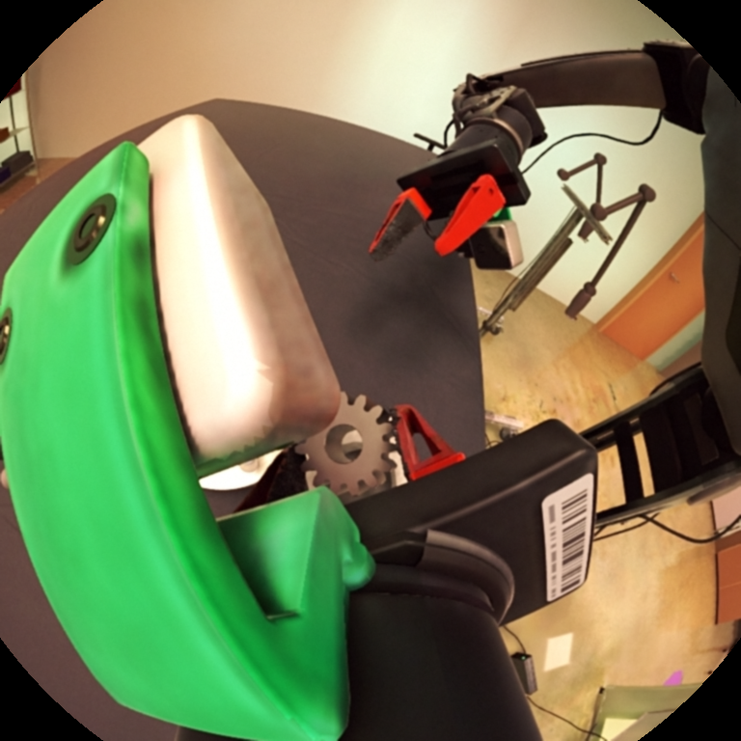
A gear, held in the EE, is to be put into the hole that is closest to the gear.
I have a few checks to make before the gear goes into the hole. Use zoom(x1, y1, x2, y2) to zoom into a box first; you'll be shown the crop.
zoom(280, 320, 510, 550)
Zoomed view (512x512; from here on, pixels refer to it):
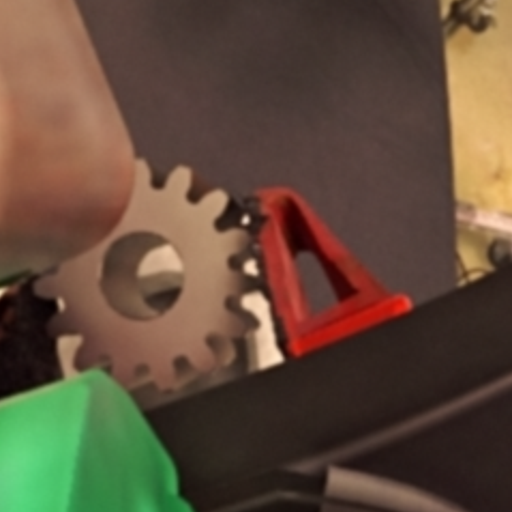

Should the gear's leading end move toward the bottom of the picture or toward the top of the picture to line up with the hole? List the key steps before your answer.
Leading end at (172, 279), hole at (167, 359)
Gap along the axis ≈ 43.0 mm
Pushed straight in, it lands at (211, 301)
Its miss has a component of 58.1 px toward the top of the picture
Scale that way ≈ 3.66 px/mm
Offset = 58.1 / 3.66 = 15.9 mm
Final answer: Down

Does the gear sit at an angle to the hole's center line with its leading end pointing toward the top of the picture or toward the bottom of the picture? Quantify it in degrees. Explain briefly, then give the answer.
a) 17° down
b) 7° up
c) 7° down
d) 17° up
Leading end at (172, 279)
20 mm back along its center line: (148, 276)
If it were straight, that would be at (145, 264)
The difference has a component of 12.0 px toward the bottom of the picture
At about 5.33 px/mm, that's 12.0 / 5.33 = 2.3 mm
Its tail end leans asin(2.3 / 20) = 7° that way, so its leading end points toward the top of the picture
Final answer: b

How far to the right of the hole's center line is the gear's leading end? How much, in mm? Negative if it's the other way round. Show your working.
Leading end at (172, 279), hole at (167, 359)
Gap along the axis ≈ 43.0 mm
Pushed straight in, it lands at (211, 301)
Its miss has a component of 43.1 px to the right
Scale that way ≈ 3.62 px/mm
Offset = 43.1 / 3.62 = 11.9 mm
Final answer: 11.9
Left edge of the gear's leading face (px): (77, 280)
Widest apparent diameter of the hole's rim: 159 px
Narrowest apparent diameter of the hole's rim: 156 px
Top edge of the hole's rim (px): (168, 280)
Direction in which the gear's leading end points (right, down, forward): [0.18, 0.26, 0.95]
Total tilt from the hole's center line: 7°
